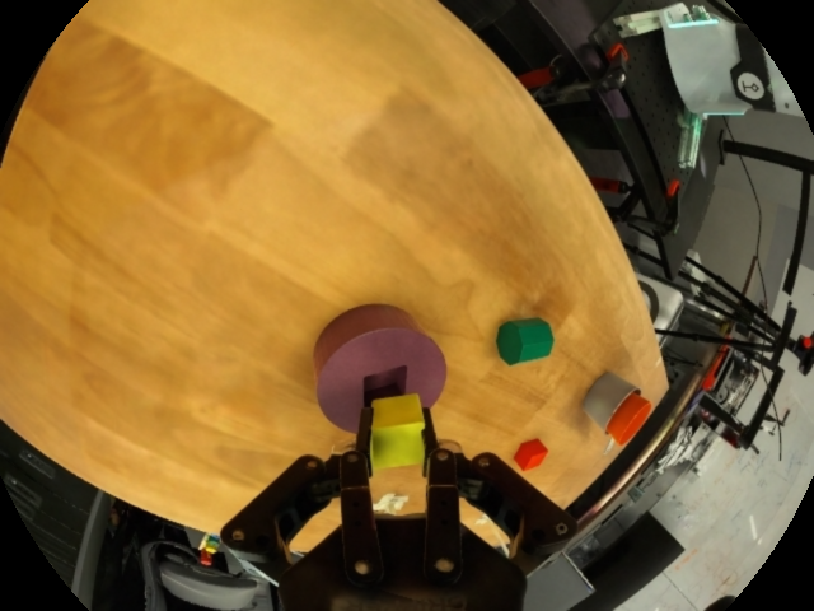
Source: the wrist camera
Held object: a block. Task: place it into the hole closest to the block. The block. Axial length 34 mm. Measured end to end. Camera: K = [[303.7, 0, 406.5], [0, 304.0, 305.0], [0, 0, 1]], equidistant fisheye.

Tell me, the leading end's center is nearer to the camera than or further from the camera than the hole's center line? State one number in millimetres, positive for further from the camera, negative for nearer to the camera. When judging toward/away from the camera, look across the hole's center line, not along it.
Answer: +4.4

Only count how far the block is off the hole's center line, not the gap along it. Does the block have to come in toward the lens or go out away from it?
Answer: in

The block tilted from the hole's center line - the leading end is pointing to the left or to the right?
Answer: right

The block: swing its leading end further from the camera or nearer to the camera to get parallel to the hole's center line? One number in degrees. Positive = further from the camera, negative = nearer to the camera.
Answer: -18.7

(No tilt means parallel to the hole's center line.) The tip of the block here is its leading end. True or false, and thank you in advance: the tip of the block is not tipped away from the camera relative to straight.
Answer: False

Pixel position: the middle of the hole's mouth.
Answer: (385, 388)

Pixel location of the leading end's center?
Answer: (395, 415)

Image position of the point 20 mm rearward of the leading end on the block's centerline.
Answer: (395, 432)

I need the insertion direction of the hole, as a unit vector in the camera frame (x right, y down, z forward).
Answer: [-0.32, -0.38, 0.86]

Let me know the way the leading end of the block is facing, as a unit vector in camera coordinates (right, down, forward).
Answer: [-0.06, -0.16, 0.99]

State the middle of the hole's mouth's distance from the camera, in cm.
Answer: 20.8 cm

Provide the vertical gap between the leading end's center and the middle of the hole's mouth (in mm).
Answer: 22.7

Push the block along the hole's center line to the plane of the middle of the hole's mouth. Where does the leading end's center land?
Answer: (385, 394)
